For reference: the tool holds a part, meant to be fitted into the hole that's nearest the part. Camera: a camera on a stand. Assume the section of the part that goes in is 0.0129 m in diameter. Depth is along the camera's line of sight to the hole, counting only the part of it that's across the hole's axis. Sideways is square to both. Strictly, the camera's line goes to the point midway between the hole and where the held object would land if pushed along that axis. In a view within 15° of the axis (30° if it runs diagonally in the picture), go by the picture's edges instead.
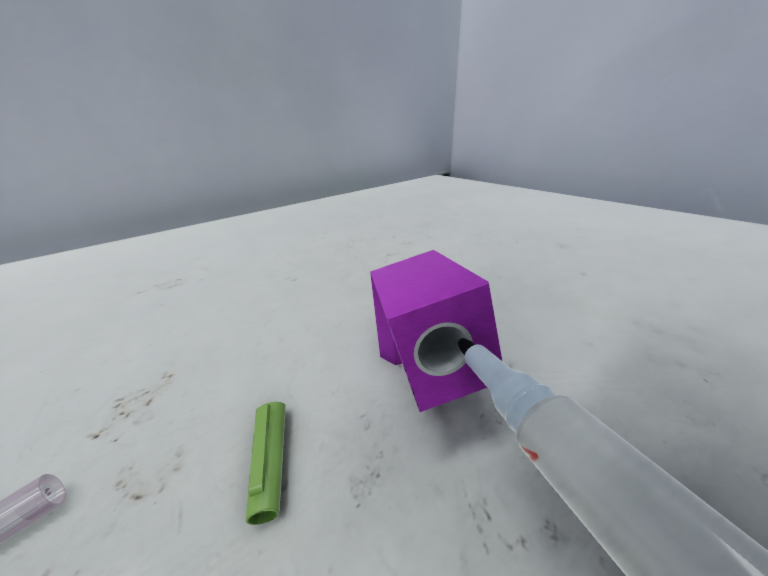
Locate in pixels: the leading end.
(460, 340)

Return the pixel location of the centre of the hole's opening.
(443, 350)

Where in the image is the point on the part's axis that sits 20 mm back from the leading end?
(506, 384)

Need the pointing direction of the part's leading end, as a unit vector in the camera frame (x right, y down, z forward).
[-0.24, -0.31, 0.92]

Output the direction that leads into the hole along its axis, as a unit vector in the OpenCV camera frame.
[-0.15, -0.32, 0.93]

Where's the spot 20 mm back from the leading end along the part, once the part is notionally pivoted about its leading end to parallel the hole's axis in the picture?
(498, 386)

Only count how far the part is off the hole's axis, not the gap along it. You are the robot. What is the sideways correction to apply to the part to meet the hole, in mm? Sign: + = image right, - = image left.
-5.7 mm

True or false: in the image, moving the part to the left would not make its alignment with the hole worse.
True

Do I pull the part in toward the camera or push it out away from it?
Push it out away from the camera, 0.9 mm.

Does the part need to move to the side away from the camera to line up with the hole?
Yes
